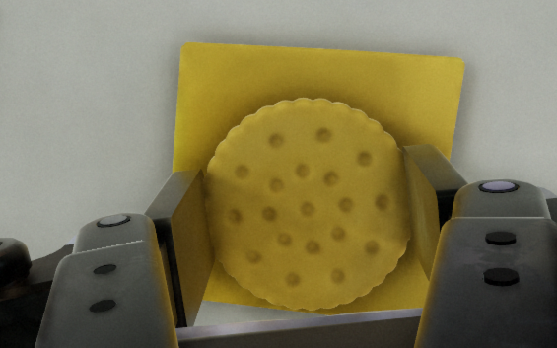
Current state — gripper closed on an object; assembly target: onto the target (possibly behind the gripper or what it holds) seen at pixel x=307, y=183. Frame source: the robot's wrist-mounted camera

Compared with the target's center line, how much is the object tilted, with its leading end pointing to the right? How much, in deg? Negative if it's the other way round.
-0.1
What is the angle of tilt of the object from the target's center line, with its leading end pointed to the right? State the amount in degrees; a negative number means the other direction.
-0.1
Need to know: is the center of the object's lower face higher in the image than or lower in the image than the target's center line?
lower
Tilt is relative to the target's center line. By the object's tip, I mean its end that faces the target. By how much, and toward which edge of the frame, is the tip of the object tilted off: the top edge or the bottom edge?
3.7° toward the top edge
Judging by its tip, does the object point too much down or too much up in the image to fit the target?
up
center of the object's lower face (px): [307, 204]
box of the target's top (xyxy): [162, 34, 467, 328]
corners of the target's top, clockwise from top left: [179, 34], [467, 58], [430, 328], [162, 297]
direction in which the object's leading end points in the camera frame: [0.08, -0.21, 0.97]
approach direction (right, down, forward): [0.08, -0.15, 0.99]
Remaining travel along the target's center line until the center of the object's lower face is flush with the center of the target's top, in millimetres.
Unclear from nearly end-on: about 4 to 20 mm. A look from the side would help.
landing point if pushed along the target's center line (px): [307, 196]
